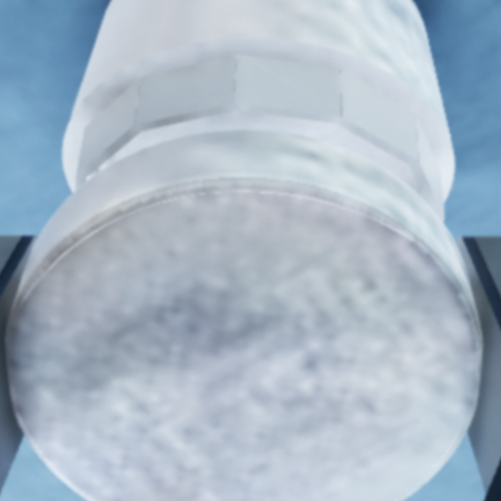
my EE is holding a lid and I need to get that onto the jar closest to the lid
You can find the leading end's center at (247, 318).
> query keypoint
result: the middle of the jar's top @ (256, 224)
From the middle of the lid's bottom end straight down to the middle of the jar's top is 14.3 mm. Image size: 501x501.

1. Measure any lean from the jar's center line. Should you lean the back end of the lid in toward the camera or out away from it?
away
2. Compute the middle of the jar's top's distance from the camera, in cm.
15.5 cm
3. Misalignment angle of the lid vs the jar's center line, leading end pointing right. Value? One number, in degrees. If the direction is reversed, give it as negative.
-1
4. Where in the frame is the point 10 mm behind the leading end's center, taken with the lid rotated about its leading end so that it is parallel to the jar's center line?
(243, 392)
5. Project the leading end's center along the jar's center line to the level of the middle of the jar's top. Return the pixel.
(251, 224)
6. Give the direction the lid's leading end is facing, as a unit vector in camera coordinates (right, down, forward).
[-0.01, -0.45, 0.89]
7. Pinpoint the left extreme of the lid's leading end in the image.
(21, 310)
